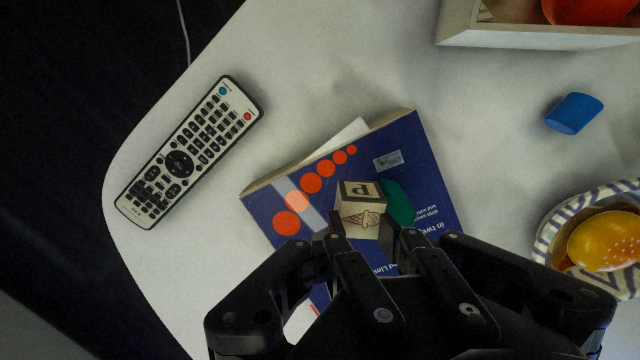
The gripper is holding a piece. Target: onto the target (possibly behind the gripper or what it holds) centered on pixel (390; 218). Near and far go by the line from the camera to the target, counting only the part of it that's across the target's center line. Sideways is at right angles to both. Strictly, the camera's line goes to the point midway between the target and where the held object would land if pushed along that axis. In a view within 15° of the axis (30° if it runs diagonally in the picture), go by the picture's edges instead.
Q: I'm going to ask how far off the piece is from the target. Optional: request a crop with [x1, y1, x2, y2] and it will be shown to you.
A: [240, 60, 480, 300]
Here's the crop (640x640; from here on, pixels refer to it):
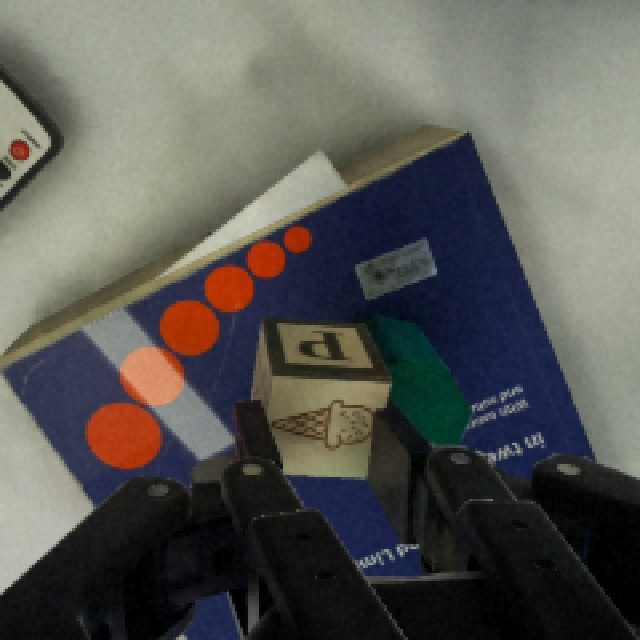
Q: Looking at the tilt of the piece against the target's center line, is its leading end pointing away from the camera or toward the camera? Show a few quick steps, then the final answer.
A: If it were straight, the piece would be seen about 25° from end-on
It's seen about 32° from end-on
Its tail end leans 32 - 25 = 7° away from the camera, so its leading end points toward the camera
=> Toward
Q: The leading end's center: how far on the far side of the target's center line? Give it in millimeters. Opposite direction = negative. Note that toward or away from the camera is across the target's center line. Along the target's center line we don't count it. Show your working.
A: Leading end at [305, 367], target at [402, 423]
Gap along the axis ≈ 3.0 mm
Pushed straight on, it lands at [304, 363]
Its miss has a component of 84.9 px toward the camera
Scale that way ≈ 3.06 px/mm
Offset = 84.9 / 3.06 = 27.7 mm
=> -27.7
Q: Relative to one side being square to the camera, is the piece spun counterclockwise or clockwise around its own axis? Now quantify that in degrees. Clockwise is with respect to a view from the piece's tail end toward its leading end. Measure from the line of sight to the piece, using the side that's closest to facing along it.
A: Clockwise, 22°
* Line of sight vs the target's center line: 32°
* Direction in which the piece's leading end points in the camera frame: [-0.02, -0.45, 0.89]
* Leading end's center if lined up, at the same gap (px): [404, 428]
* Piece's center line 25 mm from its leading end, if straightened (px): [313, 409]
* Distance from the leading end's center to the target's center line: 35.1 mm
